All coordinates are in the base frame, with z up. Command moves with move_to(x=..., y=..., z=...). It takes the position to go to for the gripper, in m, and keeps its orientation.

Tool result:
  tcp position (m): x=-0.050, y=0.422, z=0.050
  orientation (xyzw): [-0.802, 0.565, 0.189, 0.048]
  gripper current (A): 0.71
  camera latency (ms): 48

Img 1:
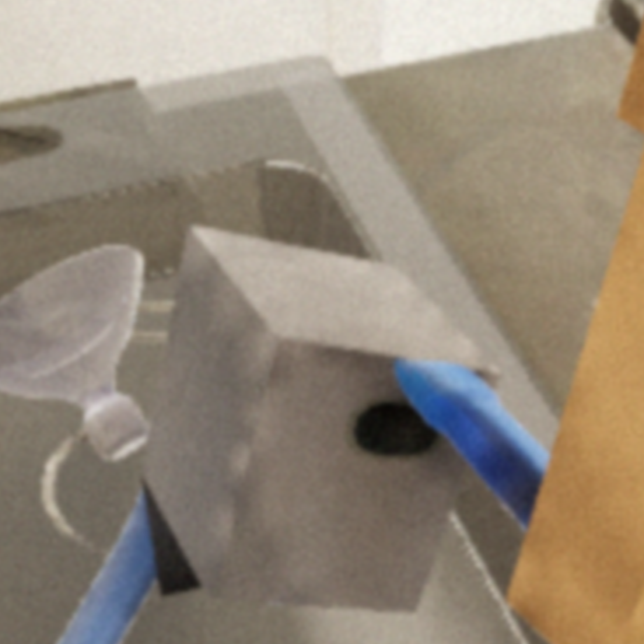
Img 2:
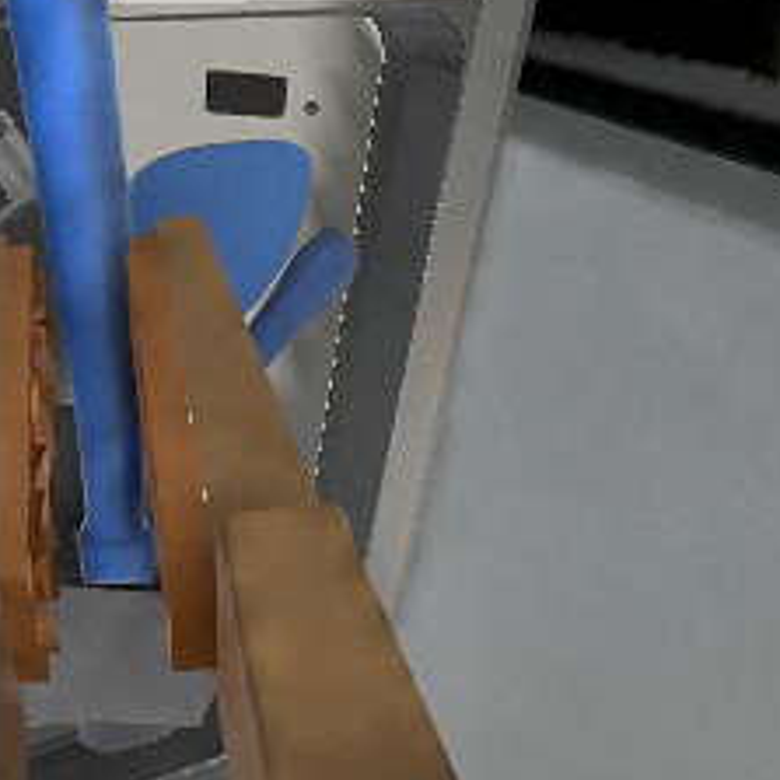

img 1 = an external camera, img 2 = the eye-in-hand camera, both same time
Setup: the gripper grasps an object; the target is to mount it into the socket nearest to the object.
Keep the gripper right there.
move_to(x=-0.050, y=0.422, z=0.050)
